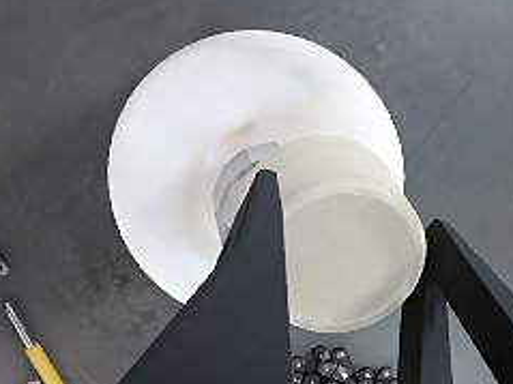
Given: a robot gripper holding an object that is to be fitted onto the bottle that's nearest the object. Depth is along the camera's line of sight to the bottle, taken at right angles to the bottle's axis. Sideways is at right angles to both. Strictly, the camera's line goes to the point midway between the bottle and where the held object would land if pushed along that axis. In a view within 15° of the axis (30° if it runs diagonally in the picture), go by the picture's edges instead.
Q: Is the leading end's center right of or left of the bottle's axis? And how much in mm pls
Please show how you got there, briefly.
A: Leading end at [321, 213], bottle at [280, 219]
Gap along the axis ≈ 6.3 mm
Pushed straight on, it lands at [315, 206]
Its miss has a component of 36.1 px right
Scale that way ≈ 4.02 px/mm
Offset = 36.1 / 4.02 = 9.0 mm
Final answer: right, 9.0 mm

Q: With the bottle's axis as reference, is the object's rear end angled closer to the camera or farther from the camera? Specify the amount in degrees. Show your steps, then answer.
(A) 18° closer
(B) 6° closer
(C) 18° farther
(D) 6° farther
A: If it were straight, the object would be seen about 20° from end-on
It's seen about 26° from end-on
Its rear end leans 26 - 20 = 6° farther from the camera, so its leading end points closer to the camera
Final answer: D

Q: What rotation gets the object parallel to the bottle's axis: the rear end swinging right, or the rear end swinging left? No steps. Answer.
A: right
